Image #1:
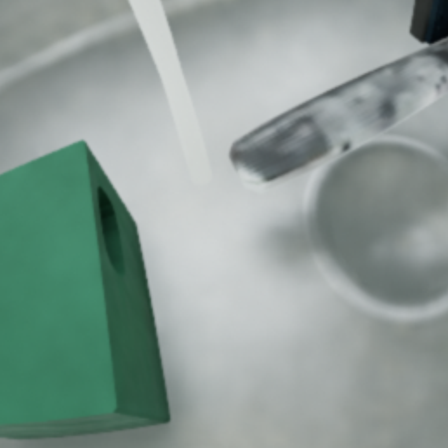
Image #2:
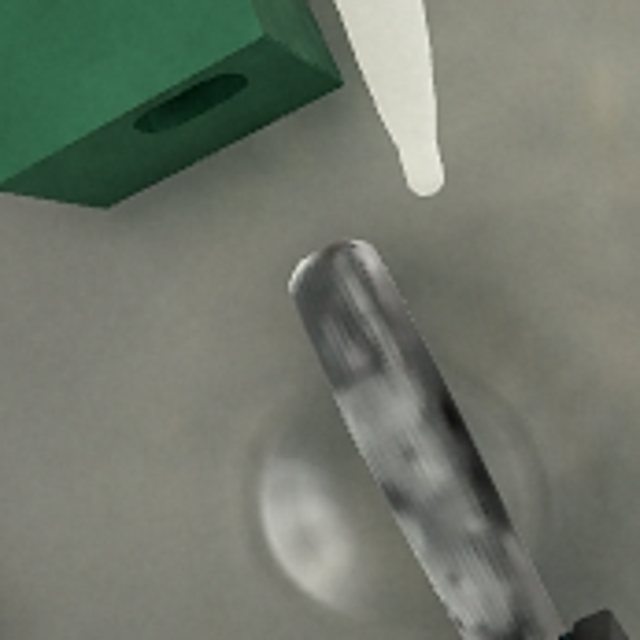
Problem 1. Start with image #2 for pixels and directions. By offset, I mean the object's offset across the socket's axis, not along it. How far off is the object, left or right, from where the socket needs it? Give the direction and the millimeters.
11.4 mm right
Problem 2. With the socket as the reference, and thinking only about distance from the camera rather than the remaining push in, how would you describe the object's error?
Further from the camera than the target
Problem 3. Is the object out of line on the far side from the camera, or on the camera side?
On the far side from the camera, 3.2 mm.
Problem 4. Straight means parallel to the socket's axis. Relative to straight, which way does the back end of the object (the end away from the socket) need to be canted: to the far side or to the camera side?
Far side
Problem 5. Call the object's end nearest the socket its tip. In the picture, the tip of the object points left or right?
left
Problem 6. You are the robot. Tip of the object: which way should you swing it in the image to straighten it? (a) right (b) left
a
